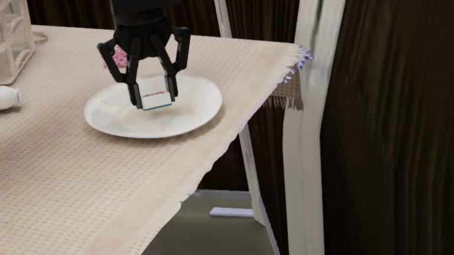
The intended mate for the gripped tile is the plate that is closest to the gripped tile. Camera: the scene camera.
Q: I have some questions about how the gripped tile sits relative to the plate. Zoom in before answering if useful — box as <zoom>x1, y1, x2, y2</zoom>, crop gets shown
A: <zoom>50, 20, 280, 250</zoom>
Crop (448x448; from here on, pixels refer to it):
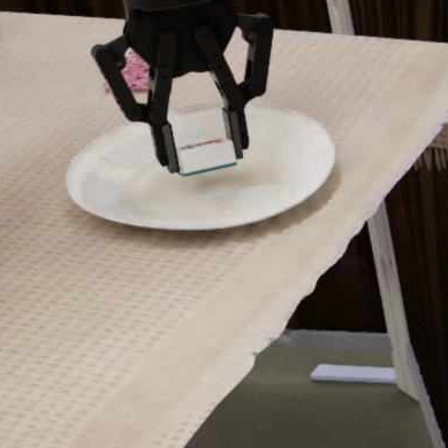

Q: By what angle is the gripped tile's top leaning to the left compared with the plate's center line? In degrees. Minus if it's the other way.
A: 4

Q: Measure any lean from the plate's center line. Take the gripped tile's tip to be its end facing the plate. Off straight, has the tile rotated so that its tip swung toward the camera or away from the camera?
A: Toward the camera

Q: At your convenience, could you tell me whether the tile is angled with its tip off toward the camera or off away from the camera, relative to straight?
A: Toward

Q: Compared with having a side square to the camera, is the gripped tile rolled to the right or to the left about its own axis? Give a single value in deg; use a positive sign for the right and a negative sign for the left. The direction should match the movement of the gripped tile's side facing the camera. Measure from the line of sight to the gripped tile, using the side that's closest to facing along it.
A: 9

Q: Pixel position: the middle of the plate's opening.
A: (204, 175)

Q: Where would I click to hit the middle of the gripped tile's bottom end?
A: (206, 168)

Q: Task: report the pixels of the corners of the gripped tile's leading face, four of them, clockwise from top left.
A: (175, 172), (229, 160), (238, 164), (182, 177)

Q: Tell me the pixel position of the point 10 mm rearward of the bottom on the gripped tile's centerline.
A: (203, 155)

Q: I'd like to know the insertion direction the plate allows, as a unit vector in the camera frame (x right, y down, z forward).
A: [0.08, 0.89, 0.44]

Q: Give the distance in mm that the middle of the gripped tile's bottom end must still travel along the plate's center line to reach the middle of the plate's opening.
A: 5.3 mm

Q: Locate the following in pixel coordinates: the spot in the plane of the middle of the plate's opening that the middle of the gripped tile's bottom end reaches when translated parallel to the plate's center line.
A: (207, 175)

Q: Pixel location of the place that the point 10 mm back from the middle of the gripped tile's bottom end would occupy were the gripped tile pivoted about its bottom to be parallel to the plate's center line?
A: (204, 156)
